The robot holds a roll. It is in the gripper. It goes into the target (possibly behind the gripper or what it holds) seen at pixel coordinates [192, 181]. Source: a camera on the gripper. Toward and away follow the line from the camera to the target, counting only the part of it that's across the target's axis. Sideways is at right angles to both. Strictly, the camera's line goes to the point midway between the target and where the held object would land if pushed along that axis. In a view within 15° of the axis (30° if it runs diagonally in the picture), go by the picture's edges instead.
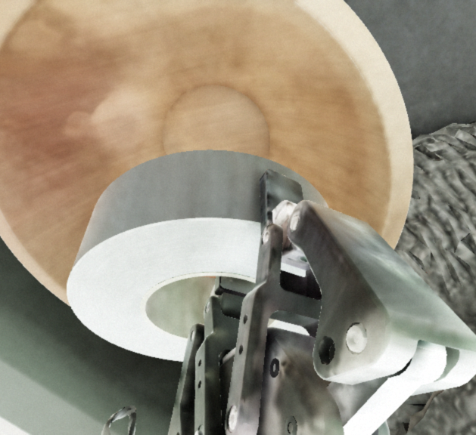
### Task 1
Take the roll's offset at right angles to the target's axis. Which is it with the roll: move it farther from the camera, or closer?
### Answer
Move it closer to the camera, 3 mm.

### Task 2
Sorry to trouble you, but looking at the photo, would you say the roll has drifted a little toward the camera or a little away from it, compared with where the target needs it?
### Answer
away

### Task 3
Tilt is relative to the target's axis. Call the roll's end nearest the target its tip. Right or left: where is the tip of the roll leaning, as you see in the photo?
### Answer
left

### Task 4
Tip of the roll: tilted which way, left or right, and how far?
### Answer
15° to the left

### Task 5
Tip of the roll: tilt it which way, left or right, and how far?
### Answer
15° to the right

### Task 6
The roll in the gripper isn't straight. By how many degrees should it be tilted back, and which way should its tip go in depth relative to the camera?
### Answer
12°, tip away from the camera

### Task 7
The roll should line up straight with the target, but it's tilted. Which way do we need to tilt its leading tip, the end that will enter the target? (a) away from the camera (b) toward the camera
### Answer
a

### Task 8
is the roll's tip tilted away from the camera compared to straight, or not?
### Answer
no

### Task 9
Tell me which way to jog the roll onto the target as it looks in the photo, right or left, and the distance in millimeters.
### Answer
Left, 35 millimeters

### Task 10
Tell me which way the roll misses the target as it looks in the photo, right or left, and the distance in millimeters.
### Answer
Right, 35 millimeters

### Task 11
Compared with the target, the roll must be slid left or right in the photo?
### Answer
Left
